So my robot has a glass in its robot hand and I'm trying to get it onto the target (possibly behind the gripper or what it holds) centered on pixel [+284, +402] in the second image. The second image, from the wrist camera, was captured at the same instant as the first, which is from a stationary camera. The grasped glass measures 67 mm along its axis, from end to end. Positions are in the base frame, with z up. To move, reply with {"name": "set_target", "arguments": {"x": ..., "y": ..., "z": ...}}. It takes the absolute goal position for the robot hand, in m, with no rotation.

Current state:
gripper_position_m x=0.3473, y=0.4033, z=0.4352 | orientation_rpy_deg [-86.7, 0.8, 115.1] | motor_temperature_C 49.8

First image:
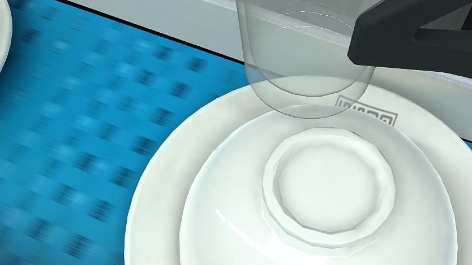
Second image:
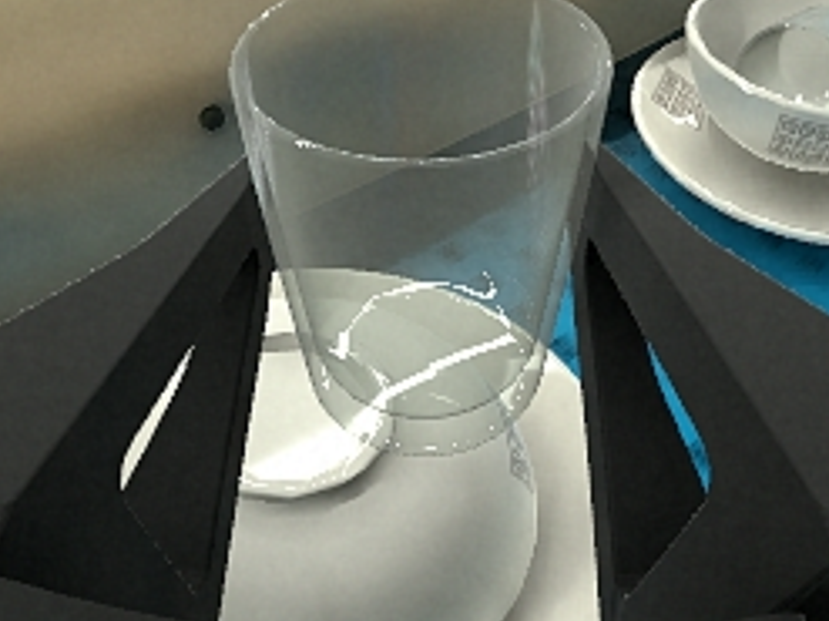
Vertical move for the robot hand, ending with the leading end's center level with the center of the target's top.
{"name": "set_target", "arguments": {"x": 0.3473, "y": 0.4033, "z": 0.4117}}
